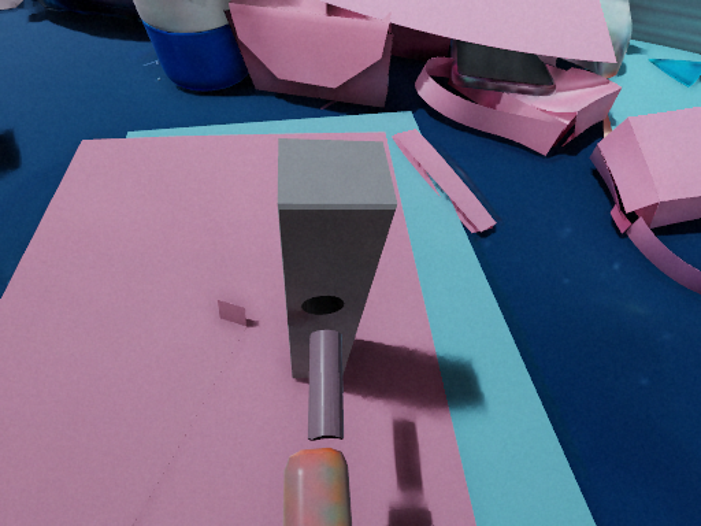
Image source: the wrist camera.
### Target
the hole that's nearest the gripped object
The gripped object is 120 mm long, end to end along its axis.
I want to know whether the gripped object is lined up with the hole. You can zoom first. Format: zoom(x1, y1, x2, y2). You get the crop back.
zoom(230, 270, 440, 480)
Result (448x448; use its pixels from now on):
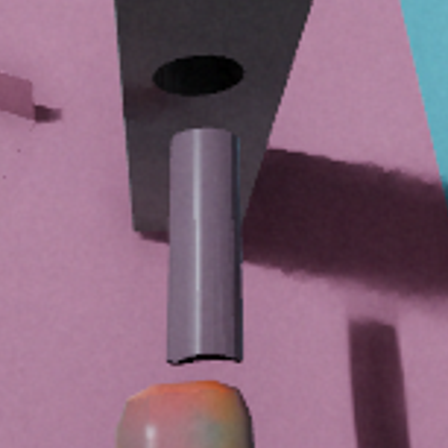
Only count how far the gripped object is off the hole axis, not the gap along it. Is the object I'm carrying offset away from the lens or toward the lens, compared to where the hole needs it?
It's offset away from the lens.
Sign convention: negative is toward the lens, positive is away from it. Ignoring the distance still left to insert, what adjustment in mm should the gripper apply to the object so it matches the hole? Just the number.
-3
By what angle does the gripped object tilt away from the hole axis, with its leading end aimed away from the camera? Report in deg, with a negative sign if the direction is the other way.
-1
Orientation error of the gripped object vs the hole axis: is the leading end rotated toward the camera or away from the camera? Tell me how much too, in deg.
1° toward
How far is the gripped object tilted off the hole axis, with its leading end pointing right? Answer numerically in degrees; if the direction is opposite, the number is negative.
1
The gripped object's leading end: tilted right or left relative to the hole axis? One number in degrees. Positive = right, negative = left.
1
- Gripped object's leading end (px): (204, 139)
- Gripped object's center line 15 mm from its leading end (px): (209, 258)
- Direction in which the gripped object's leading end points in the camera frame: [-0.07, -0.85, 0.53]
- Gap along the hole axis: 8 mm
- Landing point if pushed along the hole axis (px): (201, 85)
